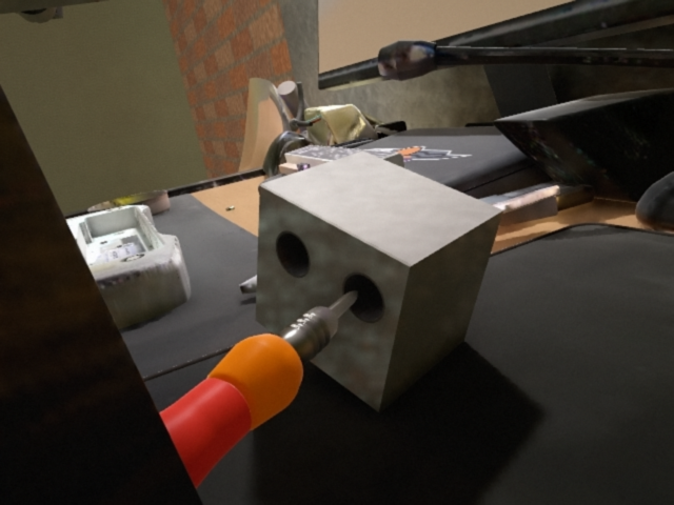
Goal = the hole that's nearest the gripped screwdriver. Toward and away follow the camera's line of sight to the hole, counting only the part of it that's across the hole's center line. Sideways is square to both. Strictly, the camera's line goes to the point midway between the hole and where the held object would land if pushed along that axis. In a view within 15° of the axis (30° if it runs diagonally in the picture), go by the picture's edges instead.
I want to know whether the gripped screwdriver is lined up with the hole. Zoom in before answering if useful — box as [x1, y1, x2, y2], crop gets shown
[210, 180, 420, 390]
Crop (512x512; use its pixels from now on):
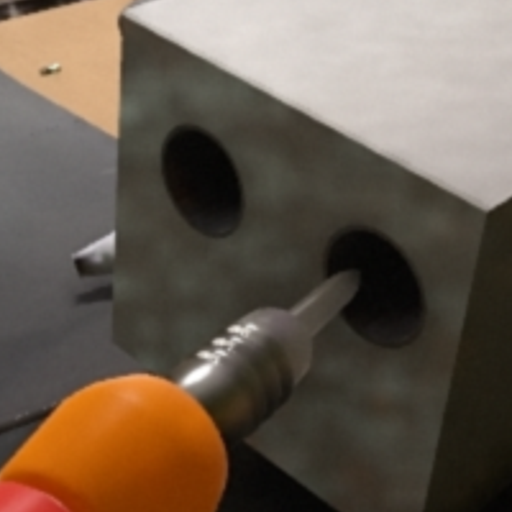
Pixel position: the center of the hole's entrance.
x=373, y=287
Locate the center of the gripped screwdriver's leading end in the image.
x=358, y=273
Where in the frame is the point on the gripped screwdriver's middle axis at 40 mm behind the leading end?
x=138, y=465
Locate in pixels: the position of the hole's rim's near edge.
x=409, y=265
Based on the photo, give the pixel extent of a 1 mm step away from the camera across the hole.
5.9
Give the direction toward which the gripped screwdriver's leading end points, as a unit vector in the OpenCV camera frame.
[0.51, -0.36, 0.78]
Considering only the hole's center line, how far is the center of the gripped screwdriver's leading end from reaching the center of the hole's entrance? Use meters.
0.0016 m
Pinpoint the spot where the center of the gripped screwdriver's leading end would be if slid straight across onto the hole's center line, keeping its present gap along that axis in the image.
x=363, y=292
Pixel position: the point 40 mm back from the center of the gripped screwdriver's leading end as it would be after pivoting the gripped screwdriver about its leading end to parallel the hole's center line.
x=74, y=441
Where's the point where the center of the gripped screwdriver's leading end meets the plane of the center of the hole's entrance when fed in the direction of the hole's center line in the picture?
x=367, y=267
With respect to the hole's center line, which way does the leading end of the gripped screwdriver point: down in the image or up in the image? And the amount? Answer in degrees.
Up, 7°
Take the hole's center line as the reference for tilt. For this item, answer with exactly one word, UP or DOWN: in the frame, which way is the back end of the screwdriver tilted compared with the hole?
DOWN
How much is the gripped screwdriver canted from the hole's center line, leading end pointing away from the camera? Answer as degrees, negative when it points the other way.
9
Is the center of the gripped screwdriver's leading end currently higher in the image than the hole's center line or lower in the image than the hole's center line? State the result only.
Higher
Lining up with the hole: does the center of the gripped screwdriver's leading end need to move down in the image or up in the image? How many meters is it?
Down, 0.0022 m
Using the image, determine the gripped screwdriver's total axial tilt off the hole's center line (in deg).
11°
